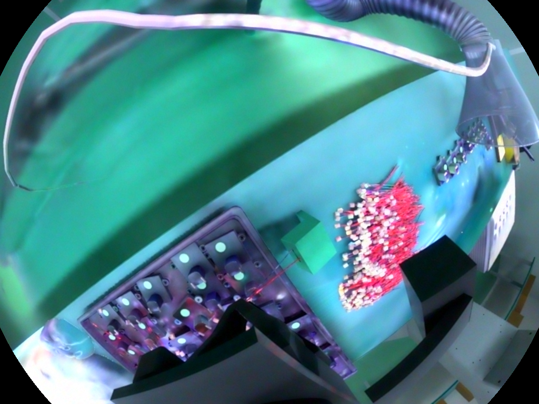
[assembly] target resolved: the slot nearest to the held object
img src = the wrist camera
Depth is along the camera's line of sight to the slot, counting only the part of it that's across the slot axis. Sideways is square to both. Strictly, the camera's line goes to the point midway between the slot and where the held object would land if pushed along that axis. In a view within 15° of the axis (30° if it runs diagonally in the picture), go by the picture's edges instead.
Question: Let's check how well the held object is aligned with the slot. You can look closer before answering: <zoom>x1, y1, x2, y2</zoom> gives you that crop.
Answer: <zoom>230, 200, 330, 300</zoom>
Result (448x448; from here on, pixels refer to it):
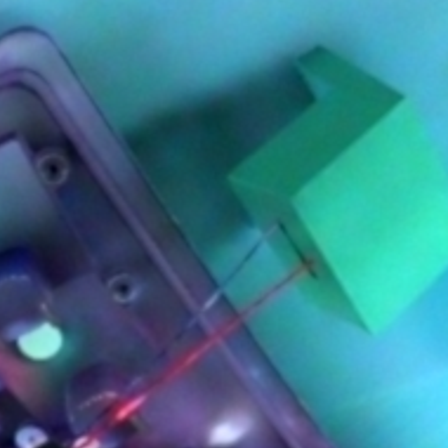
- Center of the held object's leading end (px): [298, 238]
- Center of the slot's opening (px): [297, 251]
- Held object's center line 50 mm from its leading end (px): [94, 426]
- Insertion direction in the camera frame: [0.77, -0.55, 0.33]
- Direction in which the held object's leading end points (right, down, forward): [0.73, -0.59, 0.35]
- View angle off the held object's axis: 73°
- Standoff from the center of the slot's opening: 0.7 mm
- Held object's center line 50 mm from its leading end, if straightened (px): [83, 413]
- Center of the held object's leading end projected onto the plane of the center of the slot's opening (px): [301, 236]
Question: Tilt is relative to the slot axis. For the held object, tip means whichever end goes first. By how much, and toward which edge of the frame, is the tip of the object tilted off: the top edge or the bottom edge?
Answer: 3° toward the top edge
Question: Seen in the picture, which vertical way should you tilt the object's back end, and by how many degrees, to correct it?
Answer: Up, 3°
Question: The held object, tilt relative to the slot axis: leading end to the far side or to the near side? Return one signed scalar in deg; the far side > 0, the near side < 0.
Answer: 0
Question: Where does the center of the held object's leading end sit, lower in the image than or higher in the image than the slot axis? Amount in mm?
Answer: Higher, 1.8 mm
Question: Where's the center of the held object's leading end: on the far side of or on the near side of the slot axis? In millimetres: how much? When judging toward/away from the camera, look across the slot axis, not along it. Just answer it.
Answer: Near side, 8.3 mm
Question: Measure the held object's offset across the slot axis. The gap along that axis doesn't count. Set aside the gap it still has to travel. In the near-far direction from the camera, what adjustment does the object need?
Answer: Move it farther from the camera.
